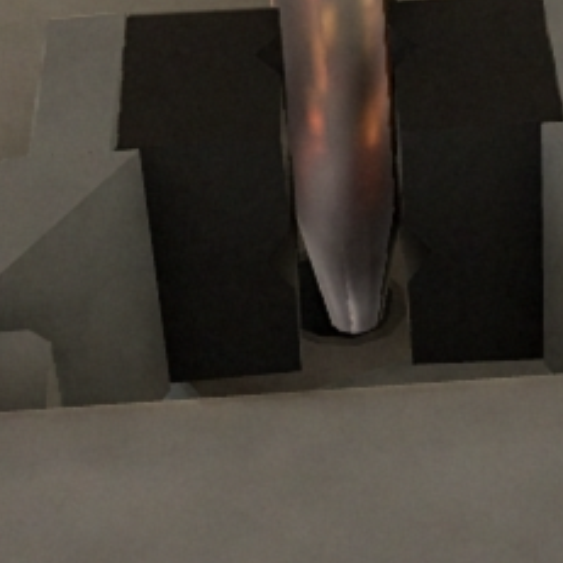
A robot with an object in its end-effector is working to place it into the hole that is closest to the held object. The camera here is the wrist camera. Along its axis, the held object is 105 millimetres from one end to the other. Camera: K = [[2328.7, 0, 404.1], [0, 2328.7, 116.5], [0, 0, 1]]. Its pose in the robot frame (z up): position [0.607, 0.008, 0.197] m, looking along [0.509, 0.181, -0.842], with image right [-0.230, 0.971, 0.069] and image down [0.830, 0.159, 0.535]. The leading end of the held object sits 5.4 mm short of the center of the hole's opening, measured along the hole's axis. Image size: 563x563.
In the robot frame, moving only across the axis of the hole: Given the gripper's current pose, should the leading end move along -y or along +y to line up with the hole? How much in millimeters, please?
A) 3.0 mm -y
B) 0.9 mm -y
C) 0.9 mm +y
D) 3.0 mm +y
B
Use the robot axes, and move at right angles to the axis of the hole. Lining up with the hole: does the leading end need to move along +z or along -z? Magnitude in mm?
-z, 9.6 mm
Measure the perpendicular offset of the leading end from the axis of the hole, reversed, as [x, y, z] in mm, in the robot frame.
[0.1, -0.9, -9.6]
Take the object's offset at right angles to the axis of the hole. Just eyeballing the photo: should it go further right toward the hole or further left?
It should go further left.
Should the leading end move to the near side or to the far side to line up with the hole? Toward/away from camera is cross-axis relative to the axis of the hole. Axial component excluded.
Far side
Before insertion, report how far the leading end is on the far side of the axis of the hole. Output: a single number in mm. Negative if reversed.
-9.5
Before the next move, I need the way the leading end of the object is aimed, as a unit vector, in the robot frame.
[0.96, 0.28, 0.07]
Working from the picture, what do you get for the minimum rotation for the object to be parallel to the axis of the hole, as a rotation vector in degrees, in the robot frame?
[-1, 4, -9]
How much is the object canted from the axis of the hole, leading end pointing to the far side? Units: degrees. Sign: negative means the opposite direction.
-3.3
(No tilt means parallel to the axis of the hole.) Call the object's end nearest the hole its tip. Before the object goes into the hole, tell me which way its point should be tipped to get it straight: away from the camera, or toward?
Away
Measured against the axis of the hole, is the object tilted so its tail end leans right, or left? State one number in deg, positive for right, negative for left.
-9.1
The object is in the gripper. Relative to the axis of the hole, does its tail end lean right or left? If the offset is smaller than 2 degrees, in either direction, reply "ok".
Left
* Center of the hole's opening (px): (331, 297)
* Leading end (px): (356, 318)
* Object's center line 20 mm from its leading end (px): (336, 55)
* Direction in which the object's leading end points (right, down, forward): [0.05, 0.88, 0.47]
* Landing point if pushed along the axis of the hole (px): (349, 381)
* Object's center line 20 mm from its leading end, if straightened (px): (385, 66)
